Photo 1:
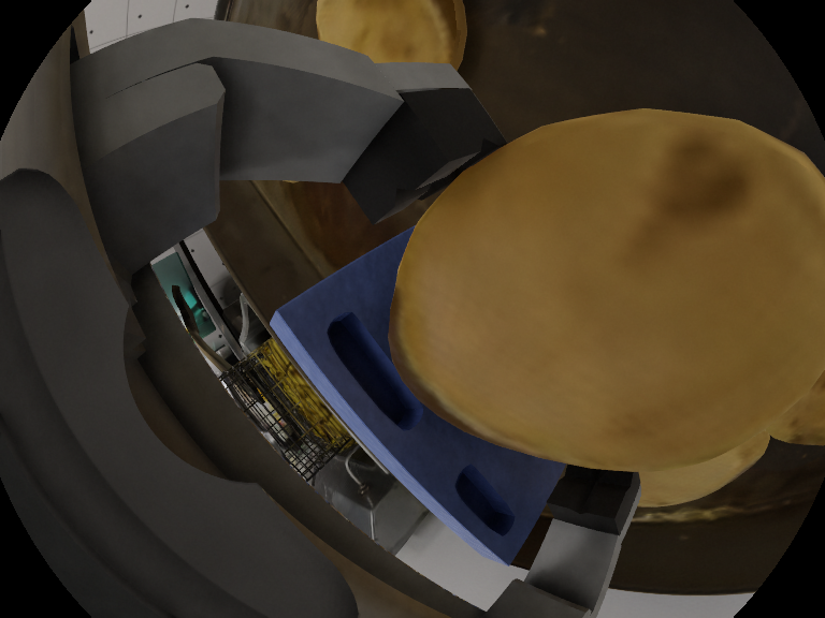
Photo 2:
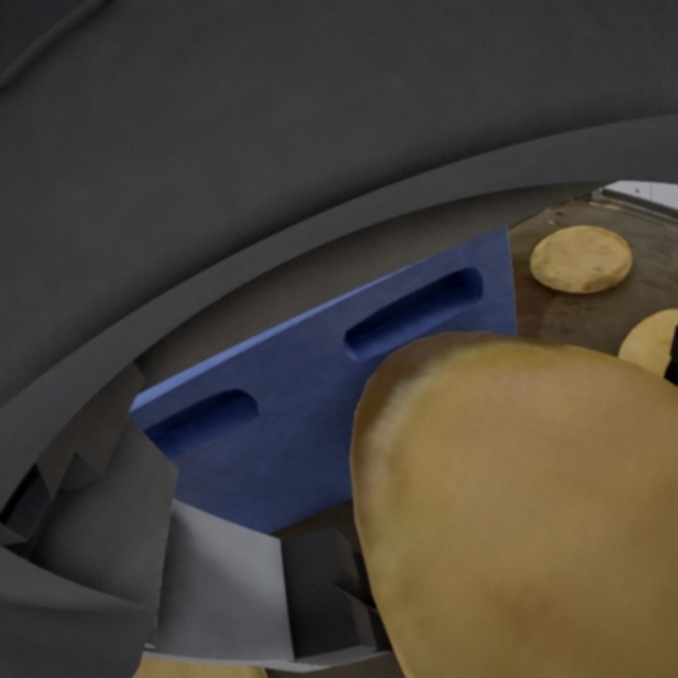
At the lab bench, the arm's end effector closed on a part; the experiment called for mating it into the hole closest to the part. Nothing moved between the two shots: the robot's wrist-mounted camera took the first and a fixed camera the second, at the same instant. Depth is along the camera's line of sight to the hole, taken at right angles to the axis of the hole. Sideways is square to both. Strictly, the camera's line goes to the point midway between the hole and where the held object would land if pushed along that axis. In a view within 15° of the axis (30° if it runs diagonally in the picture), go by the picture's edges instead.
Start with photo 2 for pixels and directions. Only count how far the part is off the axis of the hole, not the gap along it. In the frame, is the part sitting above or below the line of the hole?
Below
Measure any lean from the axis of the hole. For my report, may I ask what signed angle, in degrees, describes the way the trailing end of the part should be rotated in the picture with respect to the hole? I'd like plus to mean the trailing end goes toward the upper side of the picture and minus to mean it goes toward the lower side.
-4°
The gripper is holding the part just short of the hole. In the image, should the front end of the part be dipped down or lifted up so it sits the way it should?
up
